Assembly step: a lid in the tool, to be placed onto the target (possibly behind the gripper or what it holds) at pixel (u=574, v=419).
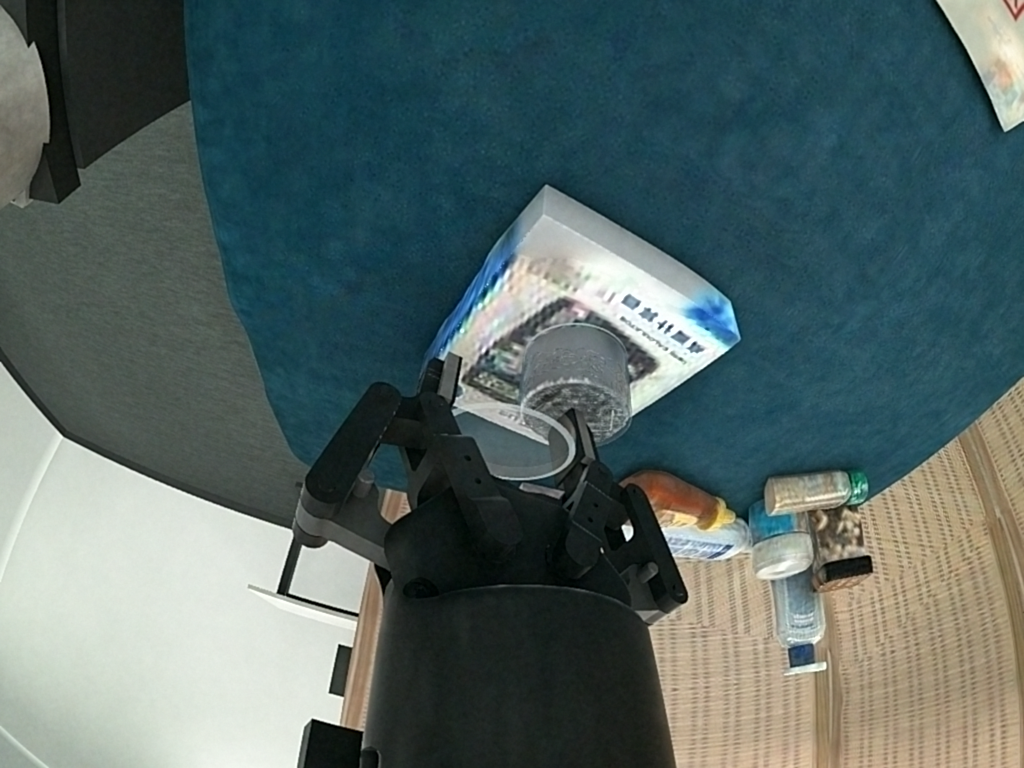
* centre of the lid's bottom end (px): (507, 433)
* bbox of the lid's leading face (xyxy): [439, 389, 575, 467]
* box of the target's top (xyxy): [516, 382, 631, 449]
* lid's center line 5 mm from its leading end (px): (505, 443)
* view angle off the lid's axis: 57°
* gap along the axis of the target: 23.5 mm
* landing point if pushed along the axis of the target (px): (512, 391)
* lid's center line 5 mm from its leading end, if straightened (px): (505, 443)
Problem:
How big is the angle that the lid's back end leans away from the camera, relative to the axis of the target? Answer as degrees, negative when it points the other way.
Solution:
-1
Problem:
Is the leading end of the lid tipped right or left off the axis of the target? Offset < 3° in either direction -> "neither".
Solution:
neither
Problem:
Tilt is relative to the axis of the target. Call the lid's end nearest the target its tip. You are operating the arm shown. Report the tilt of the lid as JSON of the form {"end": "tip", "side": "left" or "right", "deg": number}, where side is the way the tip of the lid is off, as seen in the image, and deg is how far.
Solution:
{"end": "tip", "side": "right", "deg": 2}
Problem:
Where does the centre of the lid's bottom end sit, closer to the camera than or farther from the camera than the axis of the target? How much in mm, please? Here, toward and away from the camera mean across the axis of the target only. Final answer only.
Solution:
closer, 19.4 mm
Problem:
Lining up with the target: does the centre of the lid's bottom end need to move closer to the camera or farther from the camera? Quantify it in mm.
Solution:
farther, 19.4 mm
